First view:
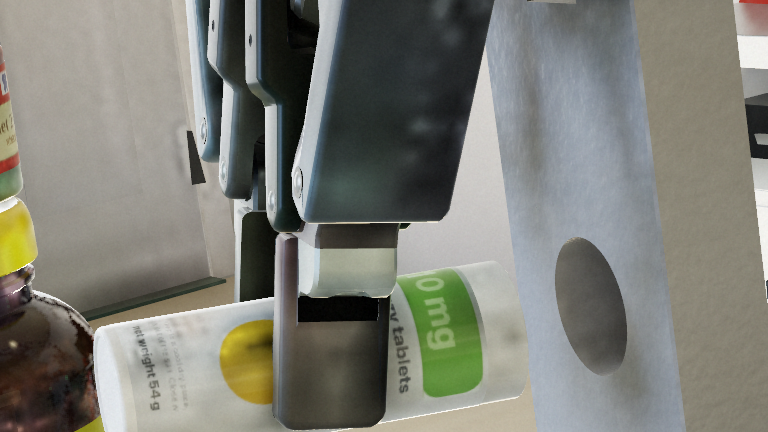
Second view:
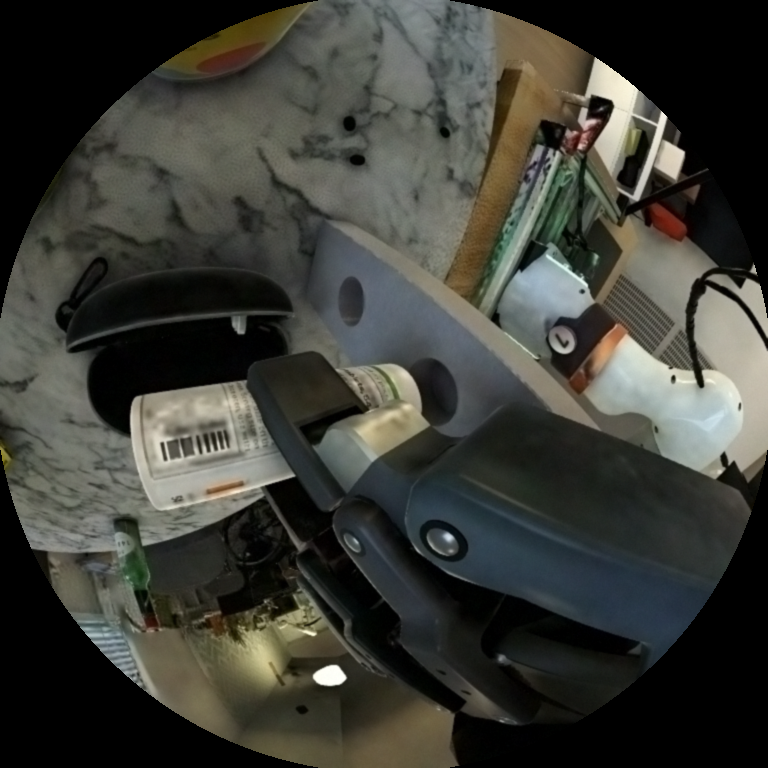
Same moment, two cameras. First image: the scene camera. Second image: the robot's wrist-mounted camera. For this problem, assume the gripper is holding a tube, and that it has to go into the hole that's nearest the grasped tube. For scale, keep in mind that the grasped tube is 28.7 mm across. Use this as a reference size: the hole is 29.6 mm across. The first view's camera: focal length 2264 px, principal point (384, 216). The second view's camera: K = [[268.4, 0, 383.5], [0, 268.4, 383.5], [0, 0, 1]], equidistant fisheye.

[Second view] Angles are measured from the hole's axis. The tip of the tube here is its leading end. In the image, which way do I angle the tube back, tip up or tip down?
Tip up
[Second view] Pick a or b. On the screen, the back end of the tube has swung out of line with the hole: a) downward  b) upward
b
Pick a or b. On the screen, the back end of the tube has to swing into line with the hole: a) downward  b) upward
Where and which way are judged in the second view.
a
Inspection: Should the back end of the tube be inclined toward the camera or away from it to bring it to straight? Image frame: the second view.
The back end should be inclined 7° away from the camera.
